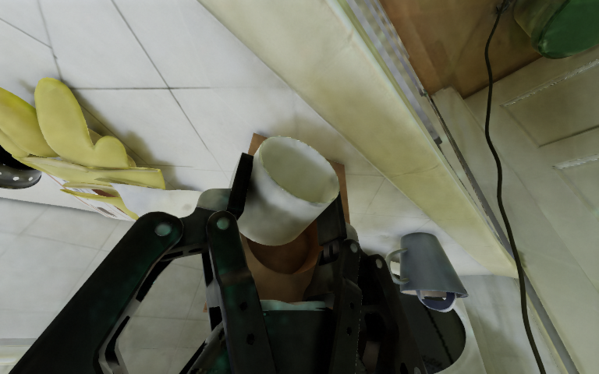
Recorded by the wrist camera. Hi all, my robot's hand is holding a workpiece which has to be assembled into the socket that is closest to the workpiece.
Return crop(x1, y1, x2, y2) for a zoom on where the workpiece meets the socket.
crop(150, 90, 400, 340)
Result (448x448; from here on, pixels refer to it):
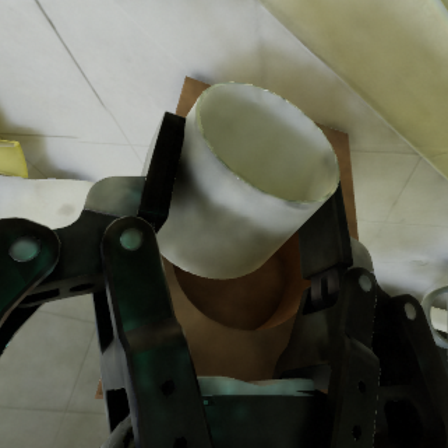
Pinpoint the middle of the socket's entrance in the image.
(248, 254)
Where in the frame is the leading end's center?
(212, 215)
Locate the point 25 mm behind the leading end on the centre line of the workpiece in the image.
(237, 184)
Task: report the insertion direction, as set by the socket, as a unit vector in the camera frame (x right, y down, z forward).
[-0.40, 0.47, 0.78]
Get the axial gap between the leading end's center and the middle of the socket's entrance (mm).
7
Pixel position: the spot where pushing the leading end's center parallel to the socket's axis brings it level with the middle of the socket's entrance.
(207, 220)
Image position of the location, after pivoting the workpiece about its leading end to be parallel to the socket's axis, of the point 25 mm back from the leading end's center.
(229, 190)
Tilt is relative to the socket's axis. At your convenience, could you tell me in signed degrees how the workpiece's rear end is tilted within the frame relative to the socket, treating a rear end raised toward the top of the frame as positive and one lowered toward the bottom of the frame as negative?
+7°
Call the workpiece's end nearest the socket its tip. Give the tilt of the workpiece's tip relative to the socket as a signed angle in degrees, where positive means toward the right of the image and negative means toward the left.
-7°
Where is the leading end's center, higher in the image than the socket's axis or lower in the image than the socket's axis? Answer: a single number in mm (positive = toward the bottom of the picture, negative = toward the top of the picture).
-13
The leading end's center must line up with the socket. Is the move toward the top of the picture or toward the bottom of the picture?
down
